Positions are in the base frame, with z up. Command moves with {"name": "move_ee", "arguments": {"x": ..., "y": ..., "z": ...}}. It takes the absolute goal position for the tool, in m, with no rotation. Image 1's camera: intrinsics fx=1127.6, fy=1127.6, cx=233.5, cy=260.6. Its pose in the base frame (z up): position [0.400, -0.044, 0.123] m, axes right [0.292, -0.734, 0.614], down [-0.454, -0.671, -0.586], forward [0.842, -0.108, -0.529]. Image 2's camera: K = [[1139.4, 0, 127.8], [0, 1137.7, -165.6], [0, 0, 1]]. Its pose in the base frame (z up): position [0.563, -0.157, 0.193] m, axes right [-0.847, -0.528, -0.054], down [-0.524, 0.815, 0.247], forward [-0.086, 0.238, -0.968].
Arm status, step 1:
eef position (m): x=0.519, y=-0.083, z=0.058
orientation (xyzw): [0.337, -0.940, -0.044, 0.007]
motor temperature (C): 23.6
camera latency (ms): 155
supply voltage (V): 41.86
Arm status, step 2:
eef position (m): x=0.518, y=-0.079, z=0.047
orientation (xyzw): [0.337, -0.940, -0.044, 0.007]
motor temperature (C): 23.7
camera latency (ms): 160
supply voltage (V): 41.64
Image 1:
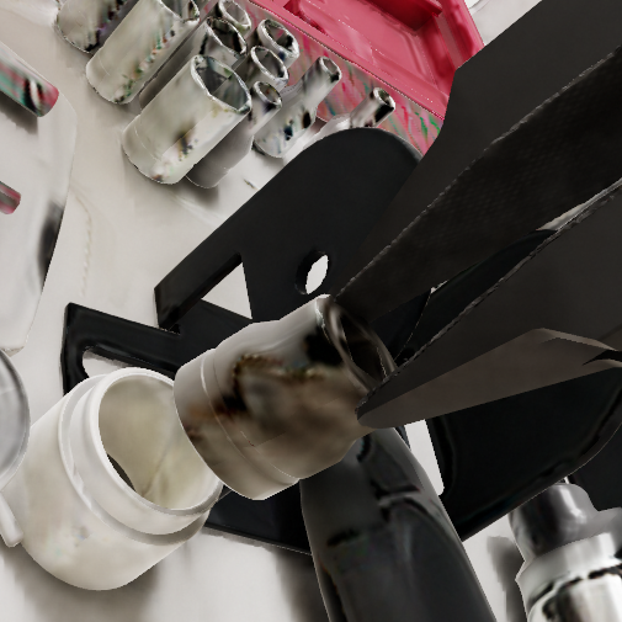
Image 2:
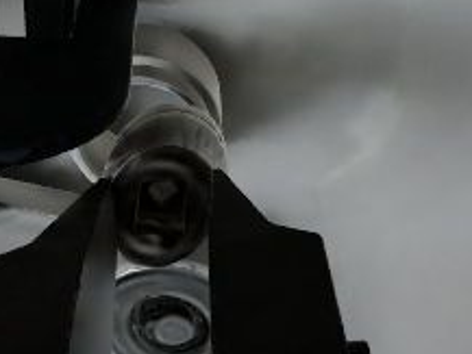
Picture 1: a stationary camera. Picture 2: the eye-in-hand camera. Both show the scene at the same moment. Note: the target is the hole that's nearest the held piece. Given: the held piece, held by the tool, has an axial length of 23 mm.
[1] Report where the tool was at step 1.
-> x=0.519, y=-0.083, z=0.058

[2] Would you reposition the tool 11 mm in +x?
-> {"name": "move_ee", "arguments": {"x": 0.529, "y": -0.079, "z": 0.047}}
